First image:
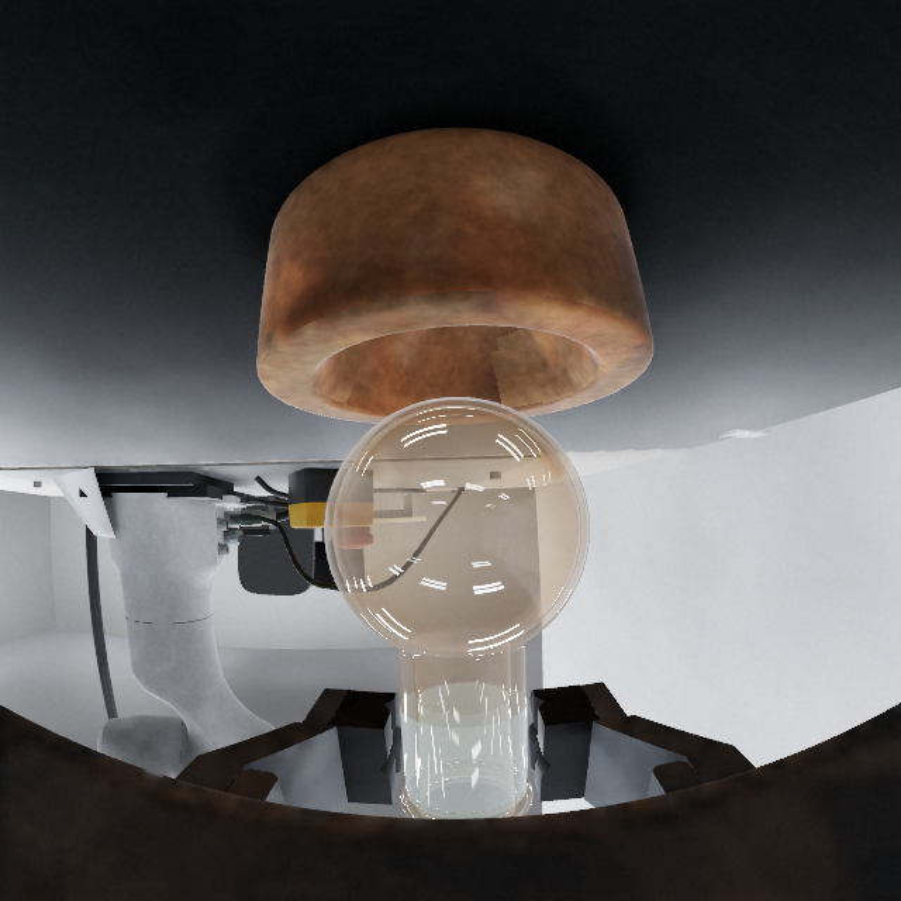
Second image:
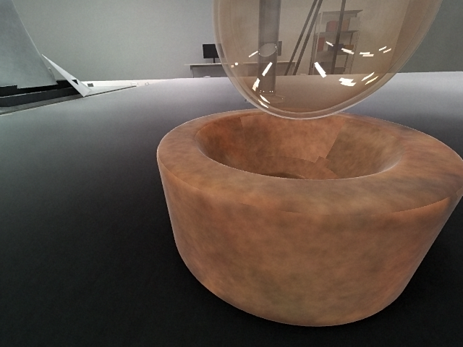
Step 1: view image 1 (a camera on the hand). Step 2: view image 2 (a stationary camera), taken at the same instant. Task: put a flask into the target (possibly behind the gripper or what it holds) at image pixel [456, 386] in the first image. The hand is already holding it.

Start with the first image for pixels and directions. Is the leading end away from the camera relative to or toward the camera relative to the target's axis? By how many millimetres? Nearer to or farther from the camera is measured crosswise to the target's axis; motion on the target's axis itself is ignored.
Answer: Toward, 2 mm
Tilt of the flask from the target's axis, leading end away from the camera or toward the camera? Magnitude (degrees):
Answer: Away, 1 degree
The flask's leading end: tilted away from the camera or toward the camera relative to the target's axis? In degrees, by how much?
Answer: Away, 1 degree
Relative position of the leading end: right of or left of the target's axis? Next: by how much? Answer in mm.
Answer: Left, 1 mm
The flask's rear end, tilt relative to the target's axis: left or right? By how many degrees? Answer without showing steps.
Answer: Left, 1 degree
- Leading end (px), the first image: (452, 402)
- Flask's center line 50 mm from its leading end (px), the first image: (461, 663)
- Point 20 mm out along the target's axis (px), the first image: (462, 486)
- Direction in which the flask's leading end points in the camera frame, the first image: [-0.03, -0.99, 0.17]
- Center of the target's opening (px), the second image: (288, 131)
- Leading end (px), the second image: (296, 117)
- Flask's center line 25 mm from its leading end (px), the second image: (310, 14)
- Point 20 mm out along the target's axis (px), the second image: (296, 56)
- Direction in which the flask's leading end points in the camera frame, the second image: [0.01, 0.89, 0.46]
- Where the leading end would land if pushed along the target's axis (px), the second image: (294, 130)
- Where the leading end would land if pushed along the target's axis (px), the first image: (451, 382)
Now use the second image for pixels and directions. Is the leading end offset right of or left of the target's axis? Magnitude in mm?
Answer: Right, 2 mm
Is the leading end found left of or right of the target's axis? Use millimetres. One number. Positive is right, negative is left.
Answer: 2
